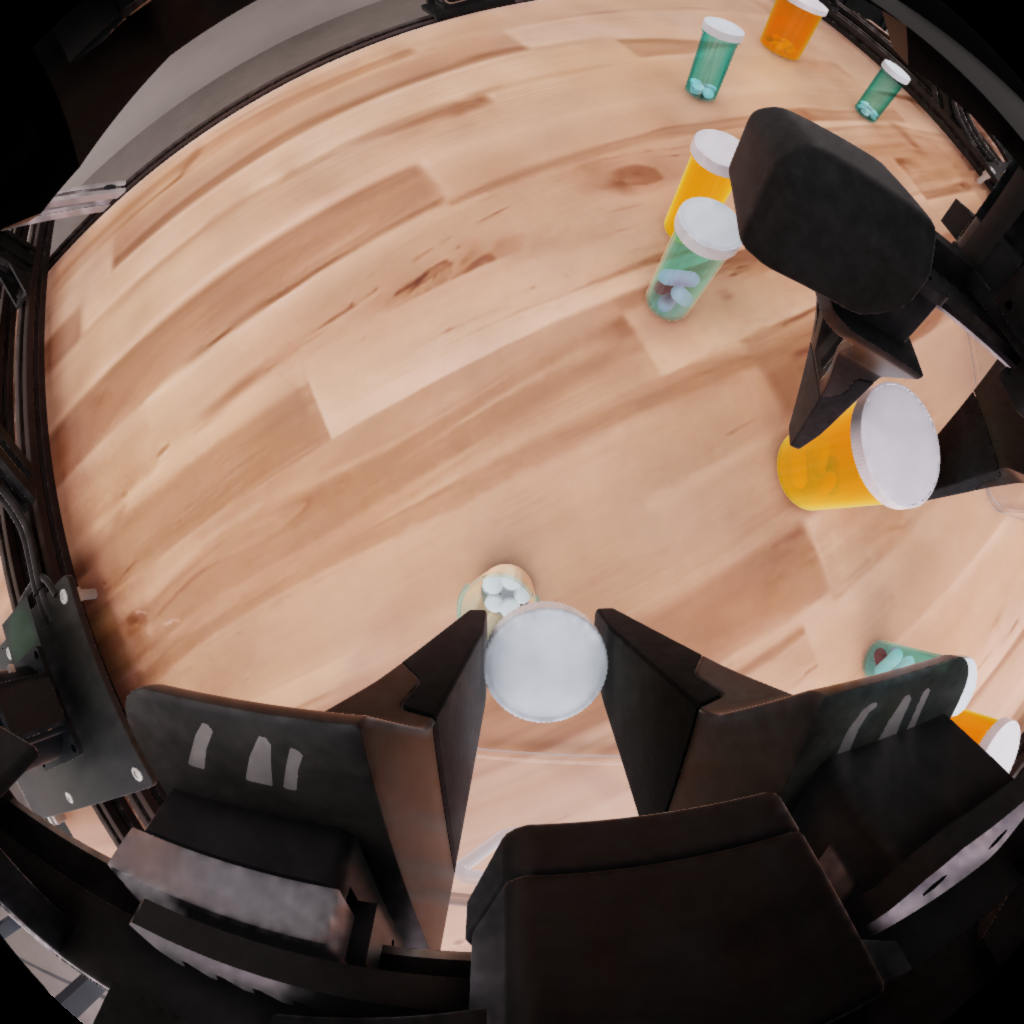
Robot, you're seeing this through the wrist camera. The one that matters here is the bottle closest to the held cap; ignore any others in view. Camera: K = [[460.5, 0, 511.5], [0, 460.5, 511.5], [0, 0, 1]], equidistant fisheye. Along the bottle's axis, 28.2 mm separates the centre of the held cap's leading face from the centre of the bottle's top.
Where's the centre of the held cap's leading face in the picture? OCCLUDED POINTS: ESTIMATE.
(544, 658)

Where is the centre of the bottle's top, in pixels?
(497, 614)

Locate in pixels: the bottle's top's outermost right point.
(538, 614)

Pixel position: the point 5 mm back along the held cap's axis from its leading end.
(545, 665)

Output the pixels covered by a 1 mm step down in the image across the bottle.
3.5

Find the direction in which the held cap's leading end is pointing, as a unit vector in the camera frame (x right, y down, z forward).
[0.01, -0.02, 1.00]

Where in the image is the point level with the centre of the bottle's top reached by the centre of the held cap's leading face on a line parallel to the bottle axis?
(540, 633)

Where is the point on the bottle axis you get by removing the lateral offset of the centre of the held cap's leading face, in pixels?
(489, 634)

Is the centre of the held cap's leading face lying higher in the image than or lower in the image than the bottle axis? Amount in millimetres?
Lower, 5.4 mm

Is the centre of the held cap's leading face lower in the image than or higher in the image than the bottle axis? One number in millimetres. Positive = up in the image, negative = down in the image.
-5.4

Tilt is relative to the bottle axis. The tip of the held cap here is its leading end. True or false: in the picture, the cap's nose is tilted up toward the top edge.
True

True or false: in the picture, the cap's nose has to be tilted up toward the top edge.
False
